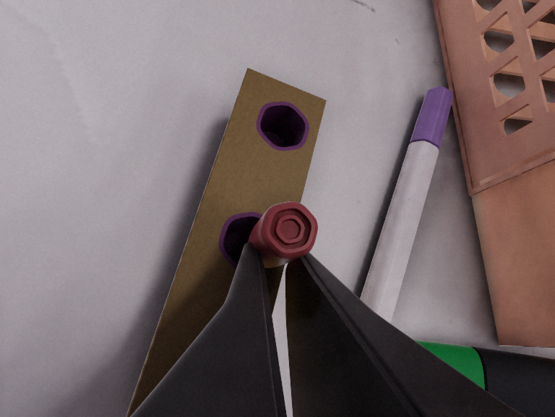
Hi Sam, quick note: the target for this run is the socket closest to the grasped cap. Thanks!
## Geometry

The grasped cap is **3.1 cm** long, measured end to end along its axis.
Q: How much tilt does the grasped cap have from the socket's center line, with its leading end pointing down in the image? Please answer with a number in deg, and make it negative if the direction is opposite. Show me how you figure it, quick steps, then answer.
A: Leading end at [270, 244]
30 mm back along its center line: [290, 228]
If it were straight, that would be at [309, 215]
The difference has a component of 14.2 px down in the image
At about 4.78 px/mm, that's 14.2 / 4.78 = 3.0 mm
Its rear end leans asin(3.0 / 30) = 6° that way, so its leading end points up in the image
Answer: -6
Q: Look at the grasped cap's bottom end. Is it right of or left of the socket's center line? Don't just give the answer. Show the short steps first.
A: Leading end at [270, 244], socket at [249, 241]
Gap along the axis ≈ 2.4 mm
Pushed straight in, it lands at [268, 246]
Its miss has a component of 18.4 px right
Scale that way ≈ 3.54 px/mm
Offset = 18.4 / 3.54 = 5.2 mm
Answer: Right
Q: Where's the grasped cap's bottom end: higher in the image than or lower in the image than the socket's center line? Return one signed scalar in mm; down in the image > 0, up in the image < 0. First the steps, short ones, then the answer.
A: Leading end at [270, 244], socket at [249, 241]
Gap along the axis ≈ 2.4 mm
Pushed straight in, it lands at [268, 246]
Its miss has a component of 4.0 px down in the image
Scale that way ≈ 3.58 px/mm
Offset = 4.0 / 3.58 = 1.1 mm
Answer: 1.1
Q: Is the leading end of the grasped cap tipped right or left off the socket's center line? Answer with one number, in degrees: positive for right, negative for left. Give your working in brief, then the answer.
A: Leading end at [270, 244]
30 mm back along its center line: [290, 228]
If it were straight, that would be at [309, 215]
The difference has a component of 18.3 px left
At about 4.68 px/mm, that's 18.3 / 4.68 = 3.9 mm
Its rear end leans asin(3.9 / 30) = 7° that way, so its leading end points right
Answer: 7
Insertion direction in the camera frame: [-0.28, 0.28, 0.92]
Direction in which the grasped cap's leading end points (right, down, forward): [-0.15, 0.19, 0.97]
